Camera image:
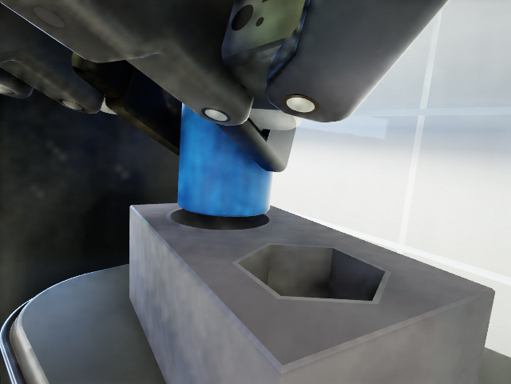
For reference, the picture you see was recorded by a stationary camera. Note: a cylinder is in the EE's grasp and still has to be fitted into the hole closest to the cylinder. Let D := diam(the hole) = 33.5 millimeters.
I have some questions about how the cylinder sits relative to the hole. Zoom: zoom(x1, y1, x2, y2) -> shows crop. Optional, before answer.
zoom(90, 80, 290, 280)
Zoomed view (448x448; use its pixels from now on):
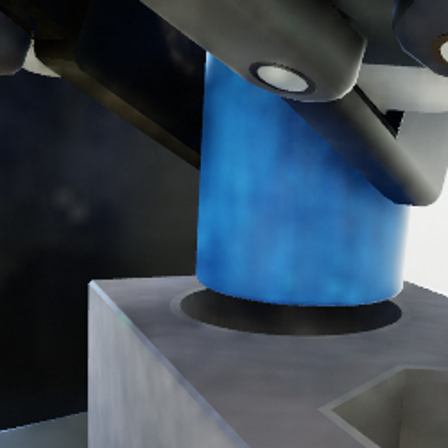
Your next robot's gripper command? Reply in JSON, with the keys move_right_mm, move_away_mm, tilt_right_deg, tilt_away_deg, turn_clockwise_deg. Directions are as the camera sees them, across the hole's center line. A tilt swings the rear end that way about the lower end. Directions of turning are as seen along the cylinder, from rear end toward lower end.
{"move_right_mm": -1.0, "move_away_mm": -1.8, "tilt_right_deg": -1, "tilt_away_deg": 0, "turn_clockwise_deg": 0}
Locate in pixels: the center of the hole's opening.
(292, 305)
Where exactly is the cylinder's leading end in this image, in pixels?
(300, 283)
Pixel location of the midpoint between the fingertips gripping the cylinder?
(323, 124)
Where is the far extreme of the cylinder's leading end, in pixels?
(301, 264)
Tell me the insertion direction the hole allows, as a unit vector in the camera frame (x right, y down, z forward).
[-0.07, 0.98, 0.16]
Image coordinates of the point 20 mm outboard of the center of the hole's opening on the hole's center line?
(299, 174)
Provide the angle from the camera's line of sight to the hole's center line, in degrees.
76.1 degrees
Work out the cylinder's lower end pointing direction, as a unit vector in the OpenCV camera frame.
[-0.08, 0.98, 0.16]
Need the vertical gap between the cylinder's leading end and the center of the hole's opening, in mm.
3.2 mm
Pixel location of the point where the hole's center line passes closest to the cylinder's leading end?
(293, 285)
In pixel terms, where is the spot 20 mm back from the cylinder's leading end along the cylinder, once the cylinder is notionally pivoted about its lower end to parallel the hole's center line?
(307, 152)
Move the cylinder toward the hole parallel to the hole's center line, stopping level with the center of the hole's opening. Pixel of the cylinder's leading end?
(299, 303)
